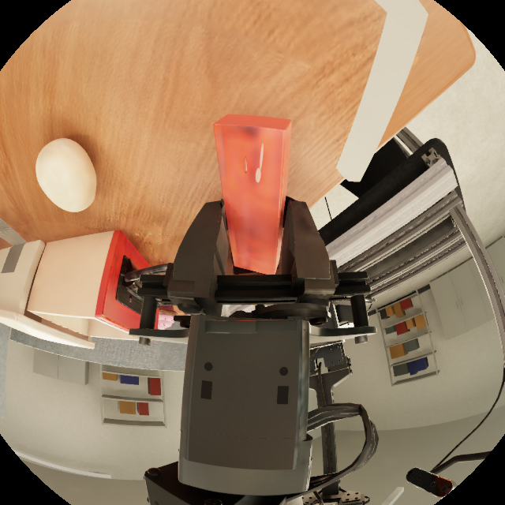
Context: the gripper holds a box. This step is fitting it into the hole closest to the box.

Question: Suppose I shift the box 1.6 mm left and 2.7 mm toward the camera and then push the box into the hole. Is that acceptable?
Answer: Not yet. That move goes the wrong way. Tilt the box's rear end 7° toward the camera, pivoting on its leading end. Turn it 25° counterclockwise, as seen from its rear end. Move the box 1.6 mm left and 2.7 mm away from the camera. Then push it straight in.
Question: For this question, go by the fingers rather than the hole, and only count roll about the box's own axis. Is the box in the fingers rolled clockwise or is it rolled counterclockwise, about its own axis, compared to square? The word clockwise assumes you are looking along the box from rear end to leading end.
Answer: Clockwise
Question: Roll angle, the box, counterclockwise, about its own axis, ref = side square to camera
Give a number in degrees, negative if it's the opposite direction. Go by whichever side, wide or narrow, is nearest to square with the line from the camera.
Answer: -16
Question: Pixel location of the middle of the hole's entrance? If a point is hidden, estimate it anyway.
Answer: (254, 260)
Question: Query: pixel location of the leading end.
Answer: (256, 263)
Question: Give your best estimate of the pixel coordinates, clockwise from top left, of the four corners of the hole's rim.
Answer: (230, 252), (274, 247), (279, 269), (233, 274)
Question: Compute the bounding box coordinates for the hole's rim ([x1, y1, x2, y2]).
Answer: [230, 247, 279, 274]
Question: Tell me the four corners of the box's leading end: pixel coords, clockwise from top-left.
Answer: (240, 250), (279, 259), (274, 277), (233, 266)
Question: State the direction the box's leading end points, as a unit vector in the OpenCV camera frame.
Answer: [0.01, 0.61, 0.80]
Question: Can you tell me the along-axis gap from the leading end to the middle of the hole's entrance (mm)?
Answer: 1.4 mm
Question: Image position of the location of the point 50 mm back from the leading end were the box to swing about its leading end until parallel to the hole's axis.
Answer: (258, 213)
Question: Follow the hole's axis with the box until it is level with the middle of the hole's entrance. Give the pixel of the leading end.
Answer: (256, 264)
